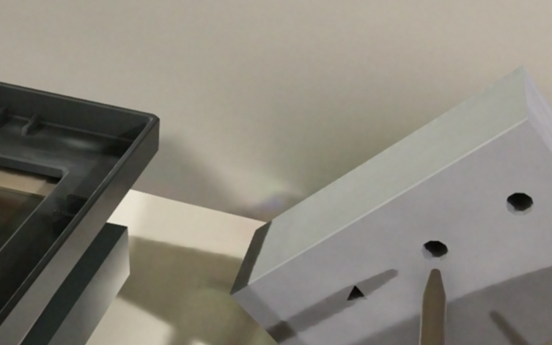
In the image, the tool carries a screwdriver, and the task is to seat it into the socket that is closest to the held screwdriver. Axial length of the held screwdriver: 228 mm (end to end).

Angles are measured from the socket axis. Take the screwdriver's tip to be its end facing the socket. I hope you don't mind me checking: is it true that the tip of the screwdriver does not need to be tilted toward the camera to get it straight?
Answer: Yes
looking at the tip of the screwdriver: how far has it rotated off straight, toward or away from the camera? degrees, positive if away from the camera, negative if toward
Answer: -3°
